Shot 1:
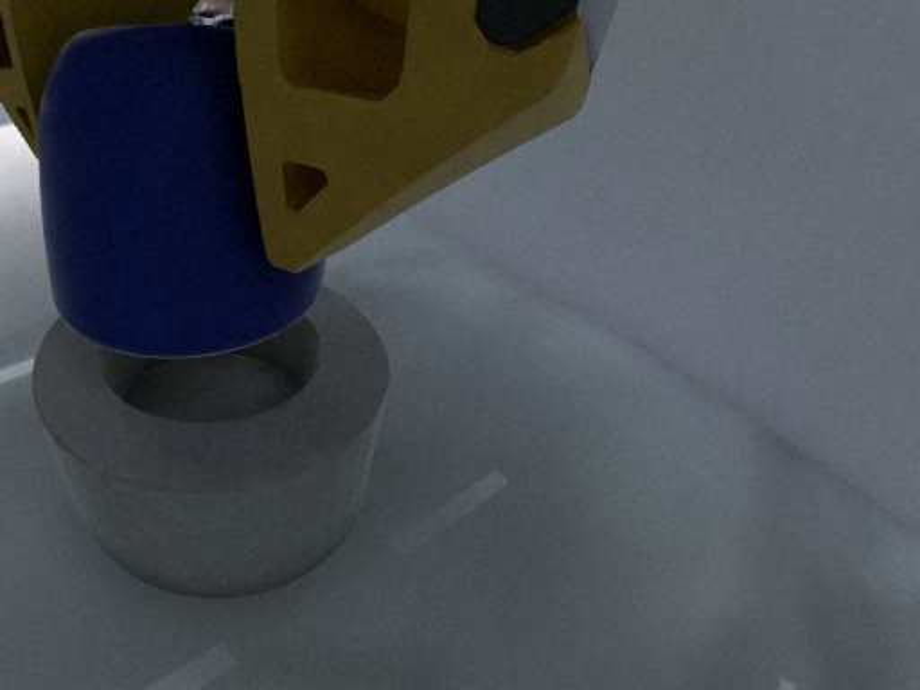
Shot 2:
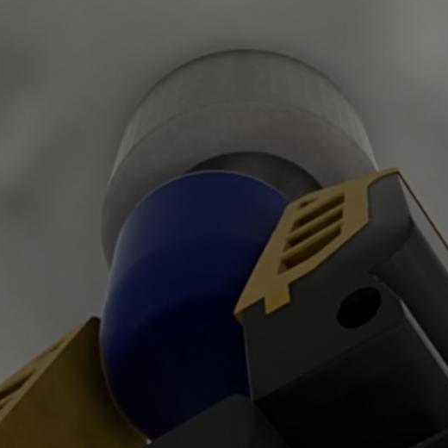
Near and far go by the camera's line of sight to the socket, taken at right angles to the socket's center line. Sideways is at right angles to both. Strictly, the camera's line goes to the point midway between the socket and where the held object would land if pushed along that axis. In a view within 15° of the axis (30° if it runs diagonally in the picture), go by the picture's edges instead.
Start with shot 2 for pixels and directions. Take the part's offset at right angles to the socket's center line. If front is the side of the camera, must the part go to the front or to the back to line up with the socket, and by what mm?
To the back, 5.1 mm.
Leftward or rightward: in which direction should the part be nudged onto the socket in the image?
Rightward
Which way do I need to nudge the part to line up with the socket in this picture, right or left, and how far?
Right, 7.4 mm
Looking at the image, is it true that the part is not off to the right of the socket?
Yes
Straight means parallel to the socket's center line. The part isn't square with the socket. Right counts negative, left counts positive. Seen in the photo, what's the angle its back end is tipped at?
-2°
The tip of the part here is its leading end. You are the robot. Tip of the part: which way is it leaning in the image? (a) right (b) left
b
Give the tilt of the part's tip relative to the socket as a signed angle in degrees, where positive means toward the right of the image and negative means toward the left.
-2°
